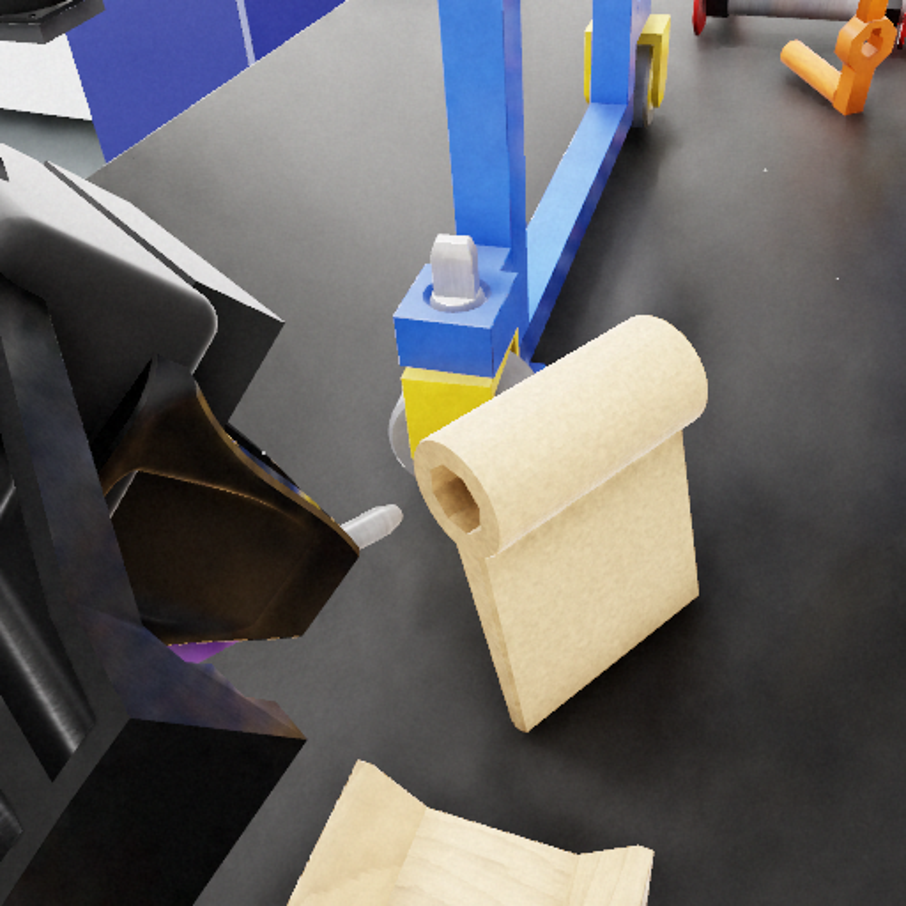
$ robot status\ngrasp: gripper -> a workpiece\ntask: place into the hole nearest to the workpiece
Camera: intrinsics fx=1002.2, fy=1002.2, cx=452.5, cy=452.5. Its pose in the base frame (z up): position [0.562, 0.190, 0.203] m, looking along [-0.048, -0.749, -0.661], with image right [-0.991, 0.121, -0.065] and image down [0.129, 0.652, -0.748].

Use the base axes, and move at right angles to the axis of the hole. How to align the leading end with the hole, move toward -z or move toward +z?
+z
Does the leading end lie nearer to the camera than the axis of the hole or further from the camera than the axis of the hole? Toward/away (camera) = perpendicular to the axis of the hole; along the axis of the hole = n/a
further
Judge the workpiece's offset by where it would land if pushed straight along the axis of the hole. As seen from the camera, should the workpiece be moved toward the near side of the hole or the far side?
near
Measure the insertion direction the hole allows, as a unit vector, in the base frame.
[-0.84, -0.54, 0.00]
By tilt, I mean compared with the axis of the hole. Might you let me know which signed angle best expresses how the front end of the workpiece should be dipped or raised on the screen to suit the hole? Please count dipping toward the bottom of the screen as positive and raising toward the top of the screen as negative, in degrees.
-4°
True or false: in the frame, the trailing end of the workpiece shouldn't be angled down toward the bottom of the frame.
False
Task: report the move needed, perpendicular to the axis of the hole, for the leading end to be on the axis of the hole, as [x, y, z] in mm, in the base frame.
[-4.1, 6.4, 2.8]
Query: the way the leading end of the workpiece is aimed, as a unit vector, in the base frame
[-0.85, -0.52, -0.07]
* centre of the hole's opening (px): [455, 499]
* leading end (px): [398, 512]
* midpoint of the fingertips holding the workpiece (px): [295, 553]
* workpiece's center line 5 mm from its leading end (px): [378, 523]
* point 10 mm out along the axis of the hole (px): [416, 524]
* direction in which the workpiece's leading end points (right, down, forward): [0.78, -0.40, 0.48]
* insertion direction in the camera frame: [0.77, -0.46, 0.45]
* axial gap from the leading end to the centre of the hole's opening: 9.0 mm
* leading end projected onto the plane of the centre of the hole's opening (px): [432, 491]
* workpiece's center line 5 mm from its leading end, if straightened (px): [378, 524]
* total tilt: 4°
